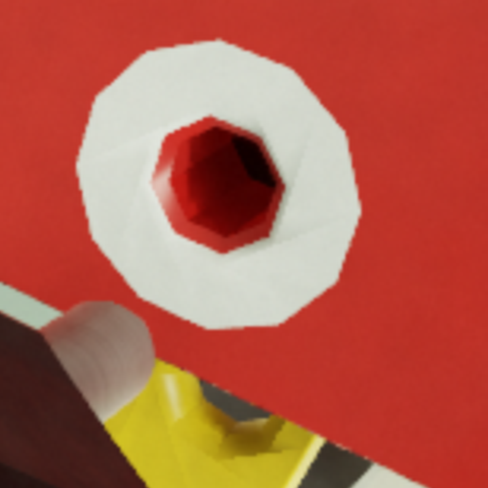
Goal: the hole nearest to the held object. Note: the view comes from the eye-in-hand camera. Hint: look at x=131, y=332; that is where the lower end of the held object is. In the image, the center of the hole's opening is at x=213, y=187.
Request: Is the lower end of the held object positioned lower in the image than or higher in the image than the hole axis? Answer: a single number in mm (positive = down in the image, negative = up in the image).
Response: 1.1
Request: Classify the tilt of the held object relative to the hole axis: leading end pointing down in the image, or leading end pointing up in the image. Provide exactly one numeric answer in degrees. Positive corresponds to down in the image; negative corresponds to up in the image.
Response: 6
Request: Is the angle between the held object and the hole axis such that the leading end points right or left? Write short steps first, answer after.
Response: Leading end at x=131, y=332
10 mm back along its center line: x=71, y=375
If it were straight, that would be at x=53, y=390
The difference has a component of 17.2 px right
At about 17.26 px/mm, that's 17.2 / 17.26 = 1.0 mm
Its back end leans asin(1.0 / 10) = 6° that way, so its leading end points left
So: left
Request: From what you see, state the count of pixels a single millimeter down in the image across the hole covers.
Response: 13.9
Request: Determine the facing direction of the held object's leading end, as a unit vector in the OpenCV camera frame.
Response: [0.46, -0.16, 0.87]
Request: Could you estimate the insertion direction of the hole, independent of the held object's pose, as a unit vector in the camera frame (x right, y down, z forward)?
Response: [0.55, -0.25, 0.80]
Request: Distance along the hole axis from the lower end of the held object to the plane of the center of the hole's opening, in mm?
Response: 24.5 mm
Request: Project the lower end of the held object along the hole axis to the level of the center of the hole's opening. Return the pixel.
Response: x=287, y=216
